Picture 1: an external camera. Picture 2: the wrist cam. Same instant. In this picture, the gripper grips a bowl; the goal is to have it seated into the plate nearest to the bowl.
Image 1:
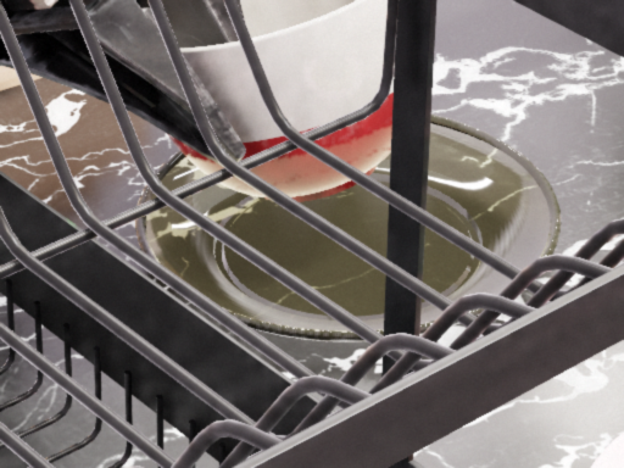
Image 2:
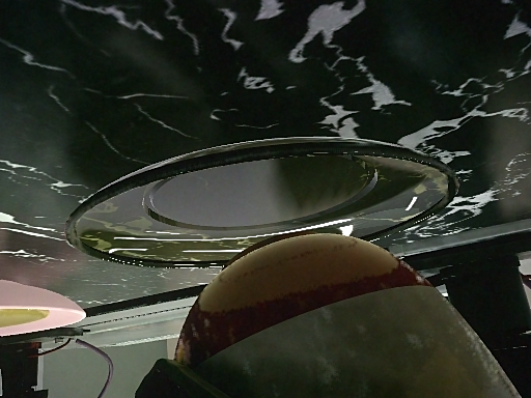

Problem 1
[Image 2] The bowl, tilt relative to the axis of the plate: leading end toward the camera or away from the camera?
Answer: Away
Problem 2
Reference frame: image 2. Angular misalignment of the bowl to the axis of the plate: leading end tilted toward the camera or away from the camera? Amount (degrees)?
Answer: Away, 12.7°
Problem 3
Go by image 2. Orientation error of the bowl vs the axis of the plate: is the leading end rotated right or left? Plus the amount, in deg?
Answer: Left, 12.3°
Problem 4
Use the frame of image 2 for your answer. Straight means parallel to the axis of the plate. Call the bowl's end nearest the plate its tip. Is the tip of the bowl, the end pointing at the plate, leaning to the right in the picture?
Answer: No
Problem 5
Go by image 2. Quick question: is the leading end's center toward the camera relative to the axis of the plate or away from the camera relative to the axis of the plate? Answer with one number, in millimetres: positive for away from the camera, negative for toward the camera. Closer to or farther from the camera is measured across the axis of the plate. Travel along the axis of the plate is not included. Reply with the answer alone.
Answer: -10
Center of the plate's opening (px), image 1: [348, 210]
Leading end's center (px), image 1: [319, 175]
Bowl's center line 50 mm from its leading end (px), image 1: [282, 49]
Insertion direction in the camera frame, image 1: [0.01, 0.84, 0.55]
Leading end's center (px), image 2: [274, 261]
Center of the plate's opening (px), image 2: [265, 230]
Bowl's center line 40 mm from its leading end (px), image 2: [312, 362]
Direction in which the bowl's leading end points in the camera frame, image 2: [-0.32, -0.80, 0.50]
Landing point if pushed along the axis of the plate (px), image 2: [269, 223]
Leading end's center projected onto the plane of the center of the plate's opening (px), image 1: [319, 211]
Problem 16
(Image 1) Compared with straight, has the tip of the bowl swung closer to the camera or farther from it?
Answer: closer
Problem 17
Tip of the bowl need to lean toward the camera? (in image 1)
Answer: No
